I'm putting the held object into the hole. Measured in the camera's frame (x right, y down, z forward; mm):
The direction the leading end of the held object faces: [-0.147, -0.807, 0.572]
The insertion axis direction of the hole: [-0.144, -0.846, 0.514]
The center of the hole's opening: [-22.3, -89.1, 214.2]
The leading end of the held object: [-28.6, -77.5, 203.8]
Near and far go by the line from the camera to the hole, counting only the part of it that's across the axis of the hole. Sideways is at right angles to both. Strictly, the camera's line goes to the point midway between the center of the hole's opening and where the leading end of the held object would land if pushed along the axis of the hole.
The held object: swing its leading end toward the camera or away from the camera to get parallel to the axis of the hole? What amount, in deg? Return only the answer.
toward, 4°
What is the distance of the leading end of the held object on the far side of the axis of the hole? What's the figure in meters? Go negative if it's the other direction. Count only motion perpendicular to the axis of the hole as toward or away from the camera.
-0.003
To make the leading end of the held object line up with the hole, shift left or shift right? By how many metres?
right, 0.008 m
